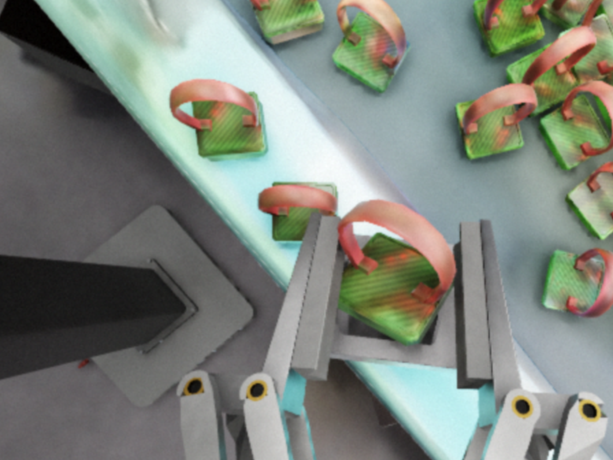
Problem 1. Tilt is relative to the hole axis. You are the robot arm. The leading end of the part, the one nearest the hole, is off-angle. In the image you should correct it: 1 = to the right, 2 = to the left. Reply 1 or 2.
1
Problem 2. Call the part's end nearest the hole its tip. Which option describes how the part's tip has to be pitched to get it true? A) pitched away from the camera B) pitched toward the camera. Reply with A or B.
A
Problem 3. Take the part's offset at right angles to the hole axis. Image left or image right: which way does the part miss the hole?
Image right
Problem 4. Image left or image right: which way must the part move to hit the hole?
Image left
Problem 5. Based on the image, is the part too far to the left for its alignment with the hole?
No
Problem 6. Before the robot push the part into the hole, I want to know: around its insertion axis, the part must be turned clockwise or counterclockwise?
Counterclockwise
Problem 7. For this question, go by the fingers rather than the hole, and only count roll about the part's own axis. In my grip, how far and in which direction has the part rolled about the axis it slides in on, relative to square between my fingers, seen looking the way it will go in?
27.6° clockwise
